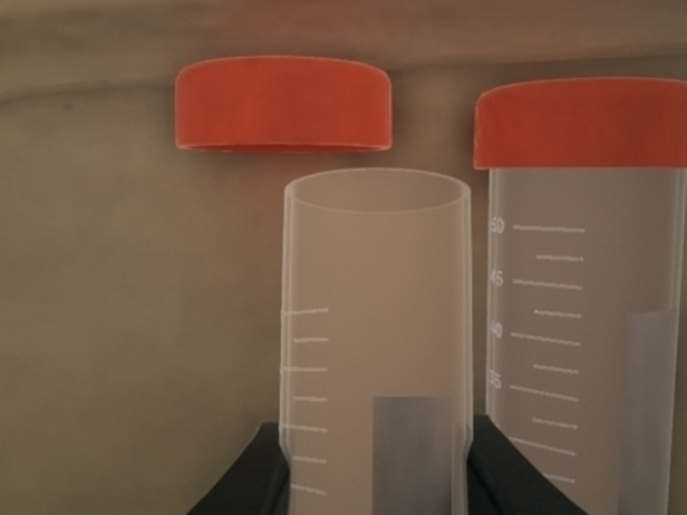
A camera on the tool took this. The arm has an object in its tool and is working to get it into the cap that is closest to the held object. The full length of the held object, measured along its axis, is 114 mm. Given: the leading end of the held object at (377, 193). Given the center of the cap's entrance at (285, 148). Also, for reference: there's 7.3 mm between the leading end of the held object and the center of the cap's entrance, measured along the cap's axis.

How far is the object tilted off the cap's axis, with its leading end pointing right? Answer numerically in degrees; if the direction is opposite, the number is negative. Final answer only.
1

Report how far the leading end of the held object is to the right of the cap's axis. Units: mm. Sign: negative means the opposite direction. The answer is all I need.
15.0

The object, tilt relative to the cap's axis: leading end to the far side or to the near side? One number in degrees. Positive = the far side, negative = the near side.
15

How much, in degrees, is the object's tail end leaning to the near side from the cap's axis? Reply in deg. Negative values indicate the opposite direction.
15

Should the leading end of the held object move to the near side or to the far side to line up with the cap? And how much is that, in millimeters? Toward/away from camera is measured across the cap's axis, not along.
Unclear from this view: somewhere between 1.0 mm to the far side and 12.0 mm to the far side. I'd look again from closer, or from another side.
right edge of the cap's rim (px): (383, 148)
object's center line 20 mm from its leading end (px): (376, 316)
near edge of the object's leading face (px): (384, 167)
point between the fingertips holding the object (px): (373, 468)
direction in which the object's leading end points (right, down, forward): [0.01, -0.99, 0.17]
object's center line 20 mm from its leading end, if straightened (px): (376, 314)
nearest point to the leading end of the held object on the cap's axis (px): (285, 193)
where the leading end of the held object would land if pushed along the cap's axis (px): (377, 147)
